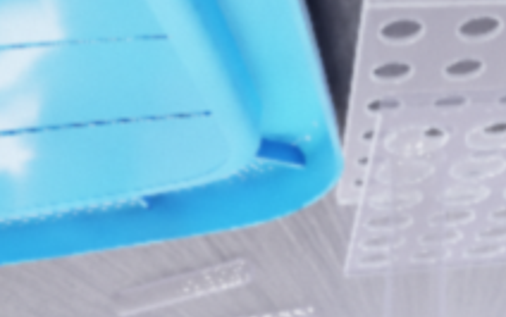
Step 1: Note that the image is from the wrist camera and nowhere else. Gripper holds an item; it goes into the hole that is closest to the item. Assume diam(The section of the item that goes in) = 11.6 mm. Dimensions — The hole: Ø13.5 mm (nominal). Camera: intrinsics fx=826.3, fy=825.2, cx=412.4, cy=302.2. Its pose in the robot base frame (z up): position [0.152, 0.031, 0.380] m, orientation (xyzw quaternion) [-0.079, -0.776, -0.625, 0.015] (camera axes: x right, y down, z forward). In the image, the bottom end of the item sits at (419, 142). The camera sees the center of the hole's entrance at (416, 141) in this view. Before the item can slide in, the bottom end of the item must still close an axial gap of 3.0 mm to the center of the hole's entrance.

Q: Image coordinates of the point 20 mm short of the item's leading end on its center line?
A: (417, 220)
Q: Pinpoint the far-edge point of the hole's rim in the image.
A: (417, 153)
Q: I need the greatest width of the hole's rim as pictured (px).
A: 61 px
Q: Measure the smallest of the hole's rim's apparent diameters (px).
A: 25 px
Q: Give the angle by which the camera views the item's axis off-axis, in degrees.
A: 51°
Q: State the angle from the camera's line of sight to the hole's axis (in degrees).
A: 66°
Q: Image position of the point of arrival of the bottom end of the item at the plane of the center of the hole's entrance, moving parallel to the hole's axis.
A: (417, 129)
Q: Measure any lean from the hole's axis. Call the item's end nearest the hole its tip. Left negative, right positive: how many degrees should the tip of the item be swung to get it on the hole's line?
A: -7°
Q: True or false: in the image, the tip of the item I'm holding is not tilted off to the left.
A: True
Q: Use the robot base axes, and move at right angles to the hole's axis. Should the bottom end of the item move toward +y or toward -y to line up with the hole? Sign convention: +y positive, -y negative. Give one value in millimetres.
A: 6
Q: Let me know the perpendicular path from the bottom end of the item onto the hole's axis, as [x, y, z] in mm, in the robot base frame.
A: [0.8, 5.9, 0.0]
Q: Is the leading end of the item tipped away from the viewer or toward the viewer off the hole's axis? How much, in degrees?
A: Away, 16°
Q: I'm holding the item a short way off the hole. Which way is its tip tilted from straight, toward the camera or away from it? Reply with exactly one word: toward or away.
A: away
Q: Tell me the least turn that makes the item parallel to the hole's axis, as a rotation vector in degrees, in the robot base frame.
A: [-16, -7, 0]
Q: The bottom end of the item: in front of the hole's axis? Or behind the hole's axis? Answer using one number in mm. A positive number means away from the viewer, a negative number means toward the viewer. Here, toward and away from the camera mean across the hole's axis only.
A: -6
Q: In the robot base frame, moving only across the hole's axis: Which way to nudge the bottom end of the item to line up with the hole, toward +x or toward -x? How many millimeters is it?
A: +x, 1 mm
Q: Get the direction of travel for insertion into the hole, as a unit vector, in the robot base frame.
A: [0.00, 0.00, -1.00]
